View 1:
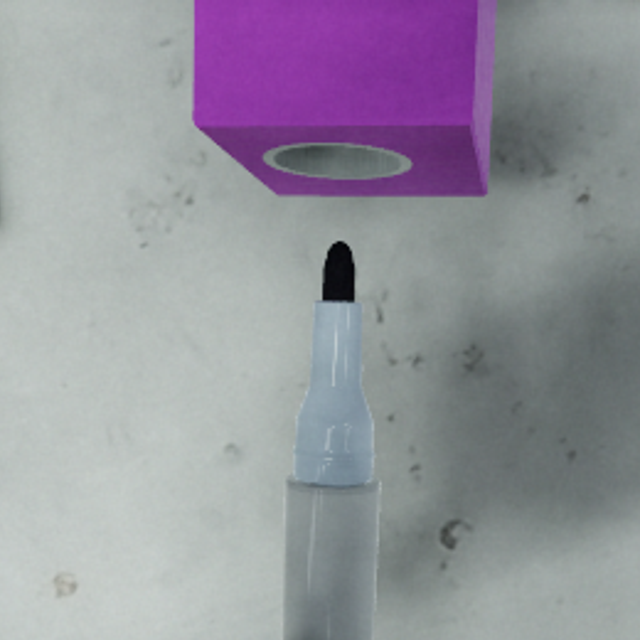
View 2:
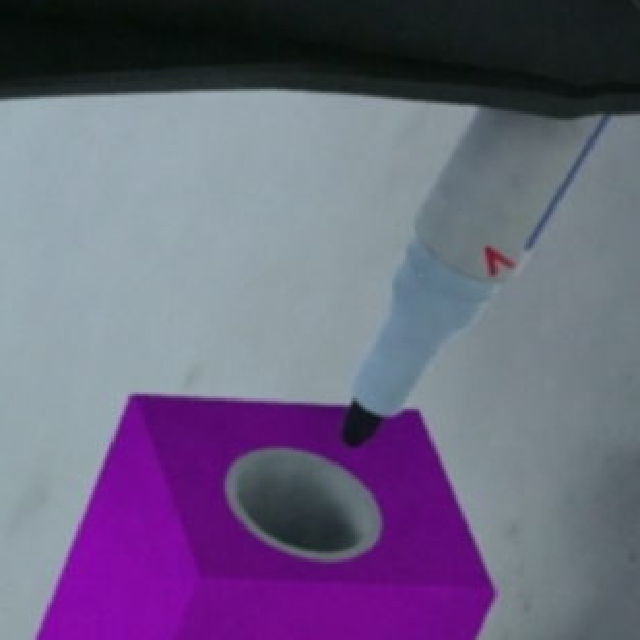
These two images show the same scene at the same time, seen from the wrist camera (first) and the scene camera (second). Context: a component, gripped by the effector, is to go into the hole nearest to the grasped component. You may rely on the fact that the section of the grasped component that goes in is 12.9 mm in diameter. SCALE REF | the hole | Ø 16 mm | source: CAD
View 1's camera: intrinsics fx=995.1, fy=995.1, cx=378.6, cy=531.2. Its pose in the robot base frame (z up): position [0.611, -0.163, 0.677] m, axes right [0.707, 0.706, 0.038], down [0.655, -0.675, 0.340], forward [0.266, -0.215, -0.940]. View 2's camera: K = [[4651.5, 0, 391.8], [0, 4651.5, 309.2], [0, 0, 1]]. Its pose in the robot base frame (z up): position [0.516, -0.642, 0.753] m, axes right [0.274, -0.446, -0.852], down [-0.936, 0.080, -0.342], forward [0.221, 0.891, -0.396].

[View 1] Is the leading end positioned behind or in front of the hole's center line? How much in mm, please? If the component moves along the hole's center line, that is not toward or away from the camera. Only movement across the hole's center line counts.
2.3 mm behind
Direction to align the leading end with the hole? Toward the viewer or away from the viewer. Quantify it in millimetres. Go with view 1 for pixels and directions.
2.3 mm toward
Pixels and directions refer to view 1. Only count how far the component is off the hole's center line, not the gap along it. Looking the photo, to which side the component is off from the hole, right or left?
Right
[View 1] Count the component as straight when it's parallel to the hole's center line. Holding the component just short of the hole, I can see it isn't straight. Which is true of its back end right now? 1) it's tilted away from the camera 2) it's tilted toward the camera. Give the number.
1
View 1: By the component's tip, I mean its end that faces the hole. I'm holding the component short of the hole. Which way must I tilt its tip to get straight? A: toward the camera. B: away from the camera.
B
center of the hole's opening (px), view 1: [337, 162]
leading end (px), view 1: [340, 241]
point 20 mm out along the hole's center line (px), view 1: [333, 324]
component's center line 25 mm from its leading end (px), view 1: [334, 434]
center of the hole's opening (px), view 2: [303, 503]
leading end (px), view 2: [347, 444]
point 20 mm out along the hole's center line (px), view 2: [358, 373]
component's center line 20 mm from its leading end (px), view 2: [423, 317]
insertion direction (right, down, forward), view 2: [-0.32, 0.75, 0.58]
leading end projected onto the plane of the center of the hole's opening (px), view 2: [322, 503]
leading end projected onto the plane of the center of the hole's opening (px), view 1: [342, 166]
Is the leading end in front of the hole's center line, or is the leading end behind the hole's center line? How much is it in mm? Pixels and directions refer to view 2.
1.4 mm behind
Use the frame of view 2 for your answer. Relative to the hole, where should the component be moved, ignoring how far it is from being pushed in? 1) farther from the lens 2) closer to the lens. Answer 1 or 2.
2
